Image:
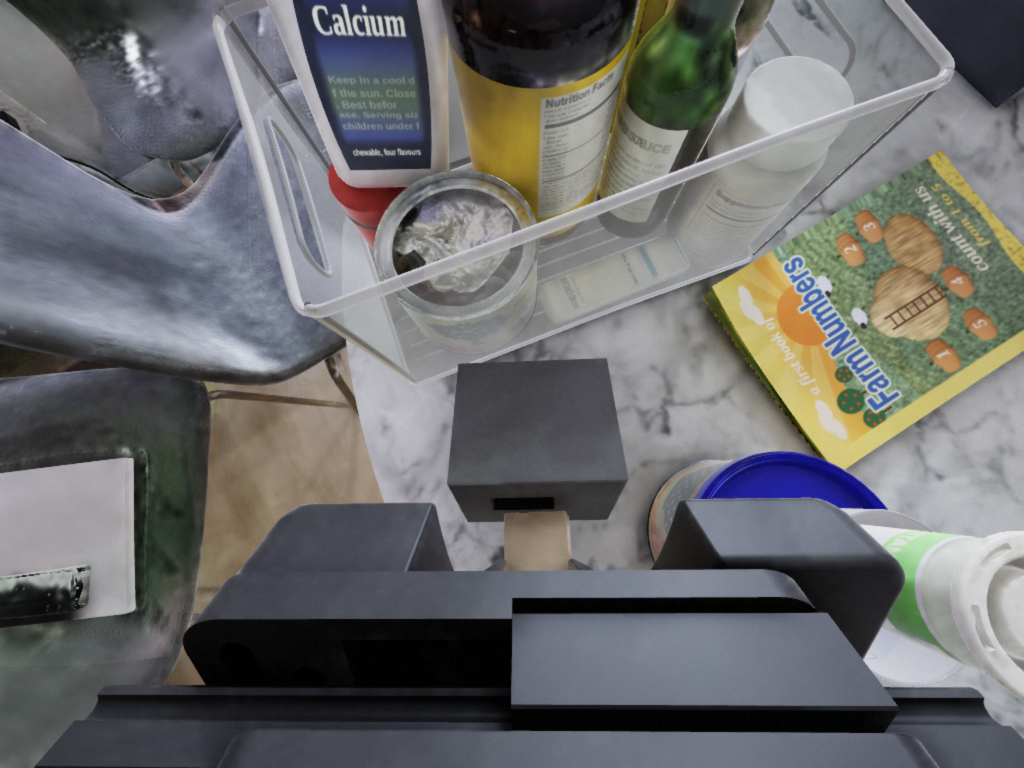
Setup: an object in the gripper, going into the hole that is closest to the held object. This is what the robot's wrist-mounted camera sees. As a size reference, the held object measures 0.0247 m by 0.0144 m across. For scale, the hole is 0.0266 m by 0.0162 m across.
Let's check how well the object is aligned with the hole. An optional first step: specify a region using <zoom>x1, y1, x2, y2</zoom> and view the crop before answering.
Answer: <zoom>470, 430, 650, 610</zoom>
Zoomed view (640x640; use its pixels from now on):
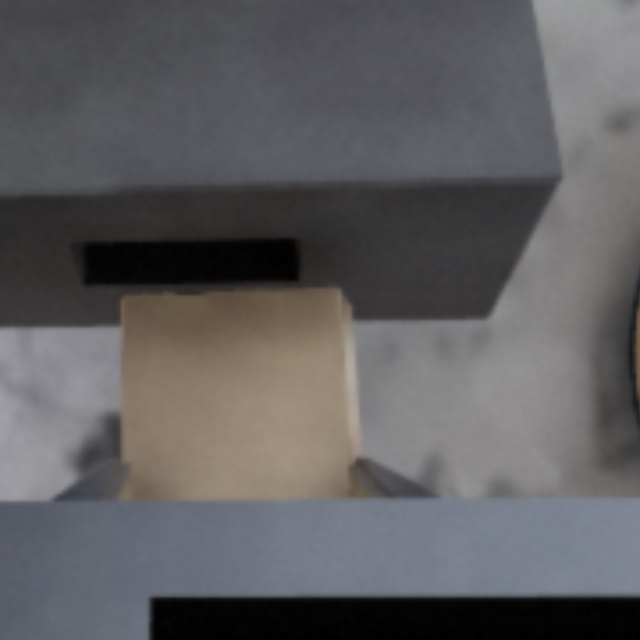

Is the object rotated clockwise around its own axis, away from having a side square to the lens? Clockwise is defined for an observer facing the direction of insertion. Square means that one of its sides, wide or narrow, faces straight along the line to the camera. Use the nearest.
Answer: No

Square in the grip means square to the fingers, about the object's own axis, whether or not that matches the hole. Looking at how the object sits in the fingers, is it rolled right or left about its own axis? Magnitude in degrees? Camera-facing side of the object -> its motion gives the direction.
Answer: Left, 10°

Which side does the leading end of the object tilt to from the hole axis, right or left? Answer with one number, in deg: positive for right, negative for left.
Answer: 0

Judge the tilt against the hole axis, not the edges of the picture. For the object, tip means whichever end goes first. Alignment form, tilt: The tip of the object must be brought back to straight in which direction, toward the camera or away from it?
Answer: The tip must be brought back 8° away from the camera.

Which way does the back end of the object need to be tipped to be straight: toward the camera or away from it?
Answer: The back end needs to be tipped toward the camera.

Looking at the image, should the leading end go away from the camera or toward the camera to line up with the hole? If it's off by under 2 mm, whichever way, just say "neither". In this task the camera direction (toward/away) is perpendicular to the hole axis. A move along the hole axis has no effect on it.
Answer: neither

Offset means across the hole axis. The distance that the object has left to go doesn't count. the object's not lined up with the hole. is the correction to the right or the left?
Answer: to the left

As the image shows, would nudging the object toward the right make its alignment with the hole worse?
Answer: Yes

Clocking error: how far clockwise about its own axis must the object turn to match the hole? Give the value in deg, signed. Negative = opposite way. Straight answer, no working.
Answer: +9

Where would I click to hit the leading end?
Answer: (239, 299)

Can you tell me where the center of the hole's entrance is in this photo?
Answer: (188, 263)

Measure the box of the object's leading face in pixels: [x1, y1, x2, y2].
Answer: [121, 286, 351, 311]

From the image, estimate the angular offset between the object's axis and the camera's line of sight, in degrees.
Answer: 82°

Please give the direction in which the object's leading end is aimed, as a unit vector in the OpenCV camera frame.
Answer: [-0.01, -0.90, 0.44]

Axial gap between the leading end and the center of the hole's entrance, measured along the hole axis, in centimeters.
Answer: 0.4 cm

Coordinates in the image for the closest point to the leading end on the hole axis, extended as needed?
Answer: (189, 299)

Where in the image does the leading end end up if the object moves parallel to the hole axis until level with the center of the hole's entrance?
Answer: (237, 263)
